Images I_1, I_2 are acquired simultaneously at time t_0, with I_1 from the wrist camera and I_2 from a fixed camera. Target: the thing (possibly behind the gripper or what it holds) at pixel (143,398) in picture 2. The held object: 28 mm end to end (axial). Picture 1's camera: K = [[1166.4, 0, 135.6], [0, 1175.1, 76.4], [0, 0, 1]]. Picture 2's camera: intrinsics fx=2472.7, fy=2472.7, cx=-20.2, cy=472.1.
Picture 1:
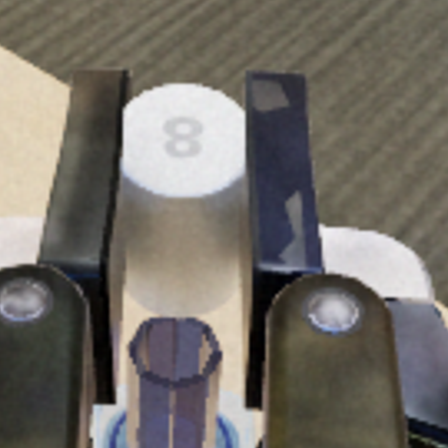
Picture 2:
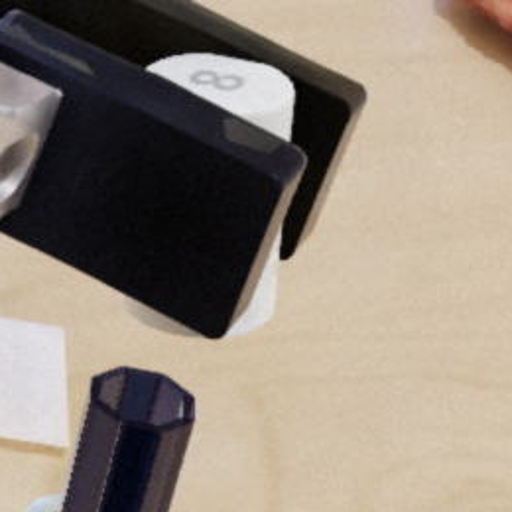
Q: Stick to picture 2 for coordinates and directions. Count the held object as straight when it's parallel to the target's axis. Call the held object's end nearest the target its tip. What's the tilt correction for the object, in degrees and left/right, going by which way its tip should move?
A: 9° left
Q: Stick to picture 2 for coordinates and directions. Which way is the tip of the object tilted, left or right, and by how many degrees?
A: Right, 9 degrees
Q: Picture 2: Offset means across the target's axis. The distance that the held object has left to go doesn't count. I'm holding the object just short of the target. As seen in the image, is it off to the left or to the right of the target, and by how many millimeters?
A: To the right, 3 mm
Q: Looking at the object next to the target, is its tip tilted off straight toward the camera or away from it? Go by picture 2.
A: Its tip is tilted off toward the camera.
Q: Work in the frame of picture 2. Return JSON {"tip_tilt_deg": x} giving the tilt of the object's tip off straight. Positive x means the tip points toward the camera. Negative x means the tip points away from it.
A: {"tip_tilt_deg": 3}
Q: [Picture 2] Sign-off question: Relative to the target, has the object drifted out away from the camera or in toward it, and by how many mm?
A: In toward the camera, 1 mm
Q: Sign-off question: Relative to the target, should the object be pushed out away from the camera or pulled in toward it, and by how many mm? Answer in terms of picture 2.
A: Out away from the camera, 1 mm
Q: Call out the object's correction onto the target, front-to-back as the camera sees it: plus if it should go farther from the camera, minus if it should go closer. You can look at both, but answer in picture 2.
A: +1 mm
